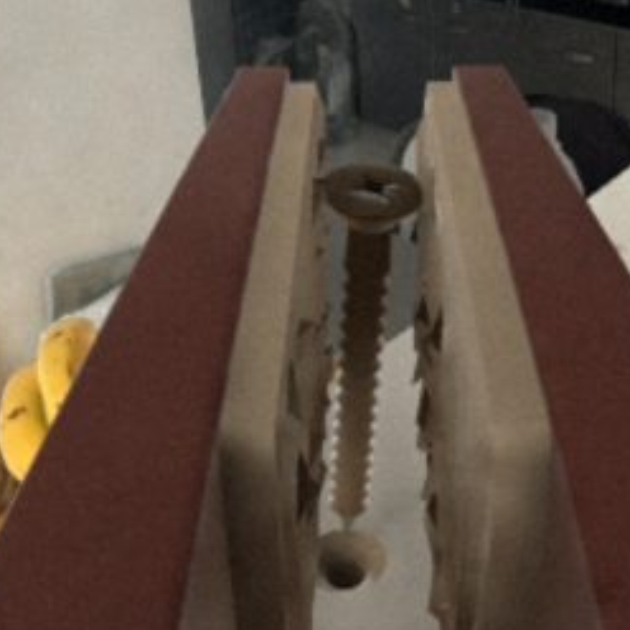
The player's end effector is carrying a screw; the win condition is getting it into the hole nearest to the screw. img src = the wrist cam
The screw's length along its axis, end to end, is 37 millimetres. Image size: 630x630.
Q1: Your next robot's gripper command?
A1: Swing the screw's tail end 6° to the left and 2° further from the camera, pivoting on its leading end. Shift the screw 1.8 mm nearer to the camera. Then slide it straight in.

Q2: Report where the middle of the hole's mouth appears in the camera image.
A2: (344, 560)

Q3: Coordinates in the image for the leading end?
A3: (345, 536)

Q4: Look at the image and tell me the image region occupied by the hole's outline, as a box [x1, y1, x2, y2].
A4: [308, 534, 380, 587]

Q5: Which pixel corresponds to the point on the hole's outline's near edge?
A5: (346, 588)

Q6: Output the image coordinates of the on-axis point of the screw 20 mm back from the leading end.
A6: (359, 371)

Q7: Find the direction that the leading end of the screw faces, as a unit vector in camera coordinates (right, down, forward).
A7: [-0.04, 0.88, 0.46]

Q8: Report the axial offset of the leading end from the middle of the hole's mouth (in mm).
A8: 1.2 mm

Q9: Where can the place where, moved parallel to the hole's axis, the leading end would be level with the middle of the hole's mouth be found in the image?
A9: (346, 545)

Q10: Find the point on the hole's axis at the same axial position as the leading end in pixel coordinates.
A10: (343, 552)
